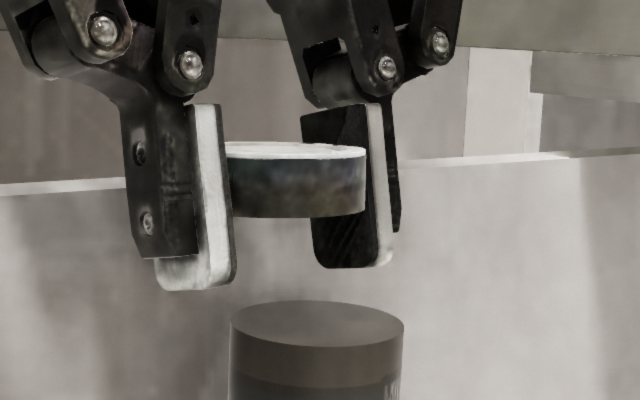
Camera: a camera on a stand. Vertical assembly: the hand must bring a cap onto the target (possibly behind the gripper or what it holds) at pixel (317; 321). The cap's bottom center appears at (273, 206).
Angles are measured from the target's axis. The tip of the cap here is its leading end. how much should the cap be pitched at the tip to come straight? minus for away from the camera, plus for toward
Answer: -3°

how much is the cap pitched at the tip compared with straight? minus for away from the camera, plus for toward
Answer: +3°

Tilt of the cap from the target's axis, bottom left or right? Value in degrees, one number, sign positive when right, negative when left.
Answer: 1

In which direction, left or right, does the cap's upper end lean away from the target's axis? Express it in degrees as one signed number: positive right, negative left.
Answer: -1

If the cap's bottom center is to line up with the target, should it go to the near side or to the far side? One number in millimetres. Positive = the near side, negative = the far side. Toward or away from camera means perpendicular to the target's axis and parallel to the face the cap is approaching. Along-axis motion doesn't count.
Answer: -8.2

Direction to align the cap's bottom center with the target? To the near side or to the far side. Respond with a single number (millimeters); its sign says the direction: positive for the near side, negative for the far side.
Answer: -8.2
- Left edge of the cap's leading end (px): (181, 204)
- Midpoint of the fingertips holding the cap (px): (279, 283)
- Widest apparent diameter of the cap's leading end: 183 px
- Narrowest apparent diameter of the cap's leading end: 22 px
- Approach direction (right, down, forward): [-0.04, 0.99, 0.15]
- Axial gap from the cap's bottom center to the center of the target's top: 27.8 mm
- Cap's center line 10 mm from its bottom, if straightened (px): (274, 161)
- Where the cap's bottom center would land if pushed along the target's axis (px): (268, 329)
